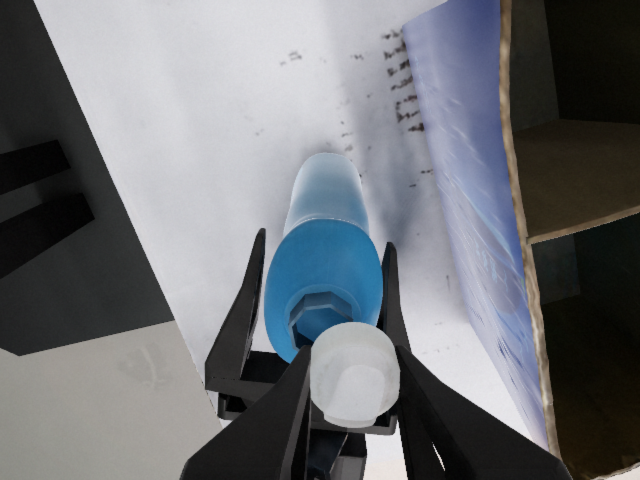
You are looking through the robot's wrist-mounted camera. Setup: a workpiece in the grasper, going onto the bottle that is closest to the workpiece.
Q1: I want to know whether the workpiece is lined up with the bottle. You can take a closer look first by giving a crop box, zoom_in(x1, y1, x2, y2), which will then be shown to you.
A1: zoom_in(280, 270, 470, 460)
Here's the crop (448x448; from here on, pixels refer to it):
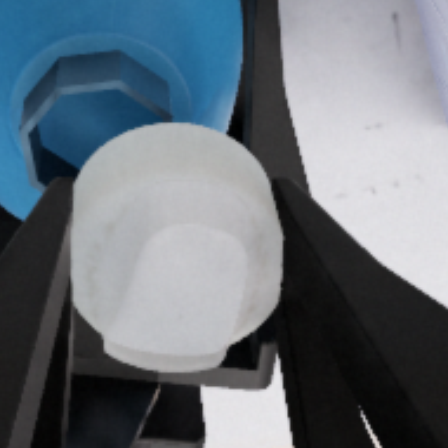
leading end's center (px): (171, 209)
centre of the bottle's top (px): (98, 150)
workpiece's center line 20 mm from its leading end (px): (178, 300)
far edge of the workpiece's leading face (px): (172, 290)
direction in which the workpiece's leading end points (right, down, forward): [0.02, -0.38, 0.93]
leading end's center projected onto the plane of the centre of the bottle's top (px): (168, 175)
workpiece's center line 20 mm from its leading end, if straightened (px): (178, 298)
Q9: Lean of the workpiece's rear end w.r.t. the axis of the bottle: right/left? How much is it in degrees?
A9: 0 degrees
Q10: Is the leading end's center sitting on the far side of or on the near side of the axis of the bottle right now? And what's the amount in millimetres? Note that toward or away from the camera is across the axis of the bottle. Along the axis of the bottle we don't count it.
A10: far side, 5.1 mm
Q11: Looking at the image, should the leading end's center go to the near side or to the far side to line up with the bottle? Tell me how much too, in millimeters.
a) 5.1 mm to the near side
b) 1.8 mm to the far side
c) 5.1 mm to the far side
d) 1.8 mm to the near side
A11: a
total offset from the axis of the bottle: 12.4 mm
